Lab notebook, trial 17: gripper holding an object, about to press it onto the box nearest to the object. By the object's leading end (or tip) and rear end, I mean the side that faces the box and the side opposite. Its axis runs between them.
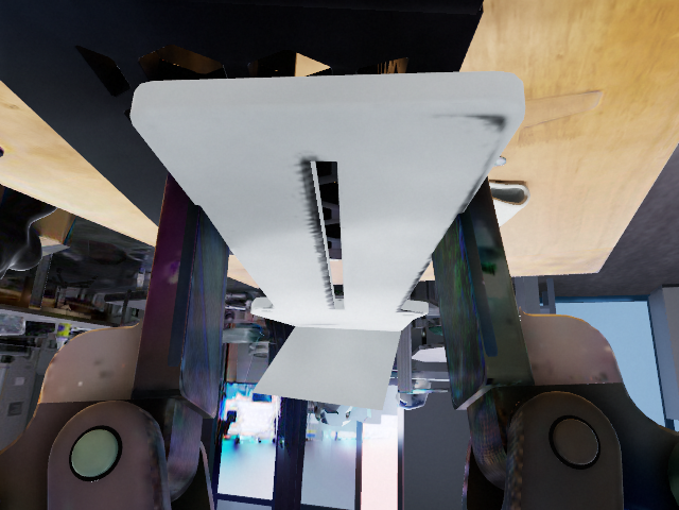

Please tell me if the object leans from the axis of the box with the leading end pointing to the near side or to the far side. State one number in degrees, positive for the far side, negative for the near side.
+0.3
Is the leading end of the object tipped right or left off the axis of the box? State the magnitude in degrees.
0.4° left
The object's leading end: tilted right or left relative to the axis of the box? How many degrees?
0.4° left
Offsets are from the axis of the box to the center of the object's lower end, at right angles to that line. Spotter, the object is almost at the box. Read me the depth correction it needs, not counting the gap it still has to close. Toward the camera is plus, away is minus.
+9 mm
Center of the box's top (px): [260, 190]
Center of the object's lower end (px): [347, 275]
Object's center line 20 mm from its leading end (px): [345, 349]
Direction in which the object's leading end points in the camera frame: [0.03, -0.96, 0.28]
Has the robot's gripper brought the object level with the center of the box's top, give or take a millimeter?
No
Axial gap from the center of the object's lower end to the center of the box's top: 19 mm
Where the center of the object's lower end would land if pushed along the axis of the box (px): [349, 209]
